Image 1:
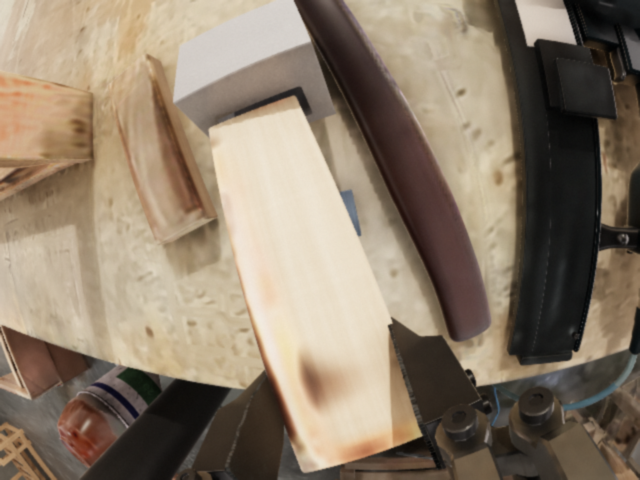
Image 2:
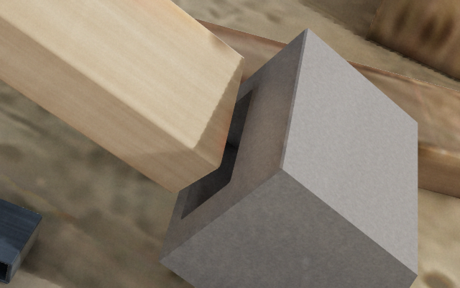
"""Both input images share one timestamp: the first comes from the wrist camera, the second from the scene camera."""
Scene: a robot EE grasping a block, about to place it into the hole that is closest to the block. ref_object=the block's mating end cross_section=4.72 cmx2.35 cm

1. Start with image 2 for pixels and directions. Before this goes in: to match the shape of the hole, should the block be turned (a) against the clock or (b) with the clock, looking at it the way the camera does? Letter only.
a
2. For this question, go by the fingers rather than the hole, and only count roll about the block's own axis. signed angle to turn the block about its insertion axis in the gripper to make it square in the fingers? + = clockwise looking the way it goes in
-9°
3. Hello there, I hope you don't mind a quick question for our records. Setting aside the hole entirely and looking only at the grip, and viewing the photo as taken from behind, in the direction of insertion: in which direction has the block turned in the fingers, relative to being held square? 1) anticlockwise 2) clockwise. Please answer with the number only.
2
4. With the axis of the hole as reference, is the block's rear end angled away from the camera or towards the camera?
Towards
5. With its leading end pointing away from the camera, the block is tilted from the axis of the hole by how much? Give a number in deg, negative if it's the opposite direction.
7
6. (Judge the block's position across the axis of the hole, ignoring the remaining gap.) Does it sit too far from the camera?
Yes.
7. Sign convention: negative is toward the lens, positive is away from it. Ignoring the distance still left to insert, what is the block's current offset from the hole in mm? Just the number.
2.0
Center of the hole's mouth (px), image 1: [265, 115]
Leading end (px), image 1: [257, 124]
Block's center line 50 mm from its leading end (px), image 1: [281, 201]
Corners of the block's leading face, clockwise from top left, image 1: [207, 127], [295, 93], [302, 123], [224, 153]
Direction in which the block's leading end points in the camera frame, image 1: [-0.32, -0.88, 0.36]
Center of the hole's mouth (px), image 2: [218, 151]
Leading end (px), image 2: [211, 125]
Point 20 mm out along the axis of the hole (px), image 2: [170, 115]
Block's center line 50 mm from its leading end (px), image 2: [86, 35]
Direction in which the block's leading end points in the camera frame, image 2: [0.74, 0.53, 0.42]
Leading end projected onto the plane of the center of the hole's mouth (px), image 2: [226, 137]
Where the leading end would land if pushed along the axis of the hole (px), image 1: [255, 115]
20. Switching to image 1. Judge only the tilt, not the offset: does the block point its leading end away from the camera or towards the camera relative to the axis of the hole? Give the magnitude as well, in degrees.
Away, 4°
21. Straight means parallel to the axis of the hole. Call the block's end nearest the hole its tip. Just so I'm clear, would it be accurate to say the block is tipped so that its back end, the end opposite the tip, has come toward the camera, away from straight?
Yes
